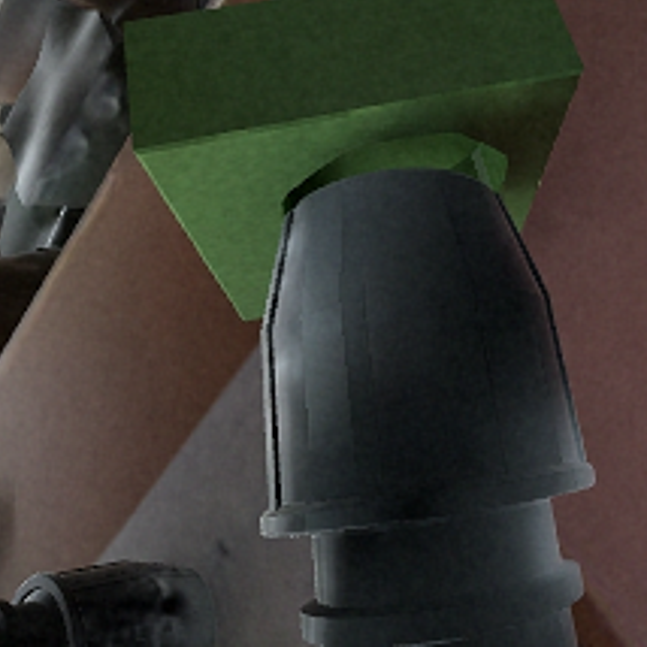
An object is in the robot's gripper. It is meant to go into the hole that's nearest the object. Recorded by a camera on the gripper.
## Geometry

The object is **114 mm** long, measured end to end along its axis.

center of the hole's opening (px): [396, 200]
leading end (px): [391, 209]
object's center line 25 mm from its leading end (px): [411, 360]
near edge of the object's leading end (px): [378, 166]
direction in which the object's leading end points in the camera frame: [-0.14, -0.92, 0.35]
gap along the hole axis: 6 mm
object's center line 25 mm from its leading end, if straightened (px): [428, 354]
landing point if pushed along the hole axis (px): [383, 177]
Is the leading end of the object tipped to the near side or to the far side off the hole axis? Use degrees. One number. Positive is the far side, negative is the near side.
-5
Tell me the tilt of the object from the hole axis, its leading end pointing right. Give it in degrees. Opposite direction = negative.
+6
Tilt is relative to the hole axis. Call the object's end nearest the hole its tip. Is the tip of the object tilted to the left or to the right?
The tip is tilted to the right.
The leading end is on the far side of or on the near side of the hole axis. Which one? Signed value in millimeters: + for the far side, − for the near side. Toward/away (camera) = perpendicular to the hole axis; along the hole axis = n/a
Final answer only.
-10
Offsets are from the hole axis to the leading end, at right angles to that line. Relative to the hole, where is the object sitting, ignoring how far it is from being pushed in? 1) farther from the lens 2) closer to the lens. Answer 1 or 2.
2
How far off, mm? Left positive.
1 mm
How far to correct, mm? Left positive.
-1 mm
